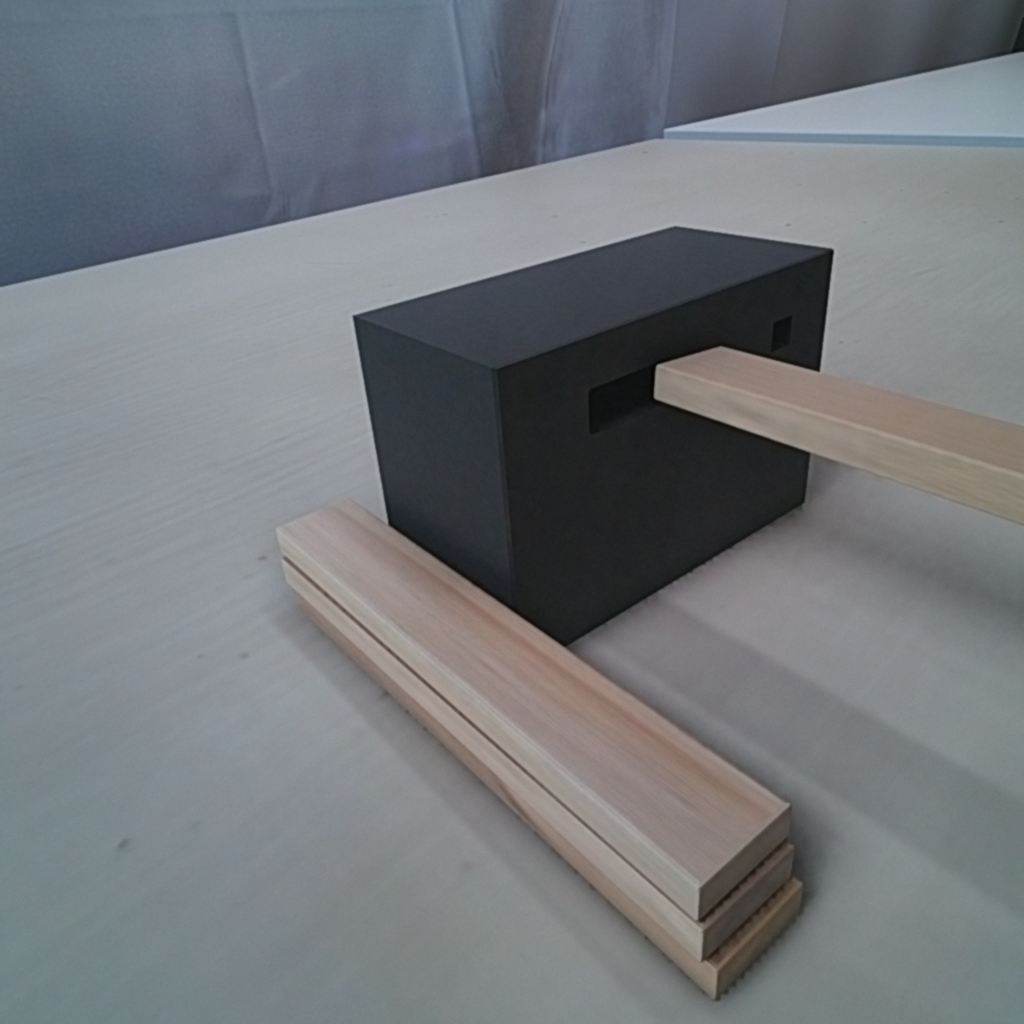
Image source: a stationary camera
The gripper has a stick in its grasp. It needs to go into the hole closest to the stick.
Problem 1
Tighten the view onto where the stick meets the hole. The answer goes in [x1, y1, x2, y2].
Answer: [444, 140, 1024, 720]
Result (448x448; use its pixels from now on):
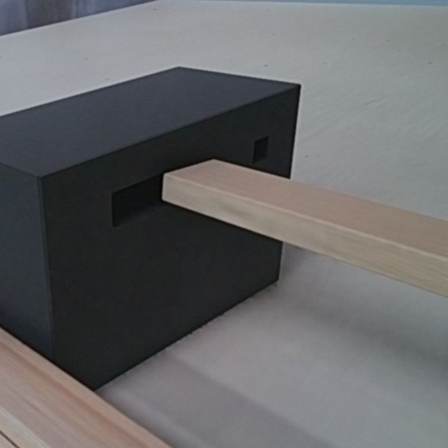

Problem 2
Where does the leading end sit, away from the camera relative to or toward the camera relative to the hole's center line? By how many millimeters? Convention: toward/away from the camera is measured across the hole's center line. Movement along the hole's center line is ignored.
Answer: Away, 9.6 mm

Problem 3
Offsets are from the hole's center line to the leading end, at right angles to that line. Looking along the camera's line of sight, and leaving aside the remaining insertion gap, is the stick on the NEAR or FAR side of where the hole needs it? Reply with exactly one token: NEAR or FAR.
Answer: FAR

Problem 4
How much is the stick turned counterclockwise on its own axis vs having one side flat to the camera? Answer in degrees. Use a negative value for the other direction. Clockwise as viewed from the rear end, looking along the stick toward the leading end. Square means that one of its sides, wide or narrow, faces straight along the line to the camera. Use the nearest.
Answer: 22

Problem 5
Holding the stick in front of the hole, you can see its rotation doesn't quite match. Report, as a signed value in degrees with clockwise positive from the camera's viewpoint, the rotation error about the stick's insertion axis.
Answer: +4 degrees

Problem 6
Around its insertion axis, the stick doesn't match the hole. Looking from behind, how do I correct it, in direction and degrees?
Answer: Counter-clockwise by 4°

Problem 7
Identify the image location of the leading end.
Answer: (188, 179)

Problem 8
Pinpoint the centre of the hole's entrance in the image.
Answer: (143, 198)

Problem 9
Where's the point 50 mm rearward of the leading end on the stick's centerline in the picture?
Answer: (411, 245)

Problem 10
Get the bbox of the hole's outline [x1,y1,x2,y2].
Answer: [111, 168, 172, 230]

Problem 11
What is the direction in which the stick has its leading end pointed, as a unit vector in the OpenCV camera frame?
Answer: [-0.62, -0.35, 0.70]

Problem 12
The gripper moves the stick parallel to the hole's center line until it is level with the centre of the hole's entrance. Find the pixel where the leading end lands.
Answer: (179, 176)

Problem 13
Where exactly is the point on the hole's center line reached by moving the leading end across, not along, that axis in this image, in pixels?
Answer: (151, 201)

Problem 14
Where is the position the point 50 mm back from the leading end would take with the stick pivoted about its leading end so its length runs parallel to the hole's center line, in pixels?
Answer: (411, 246)

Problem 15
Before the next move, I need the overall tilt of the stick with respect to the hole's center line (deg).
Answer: 0°
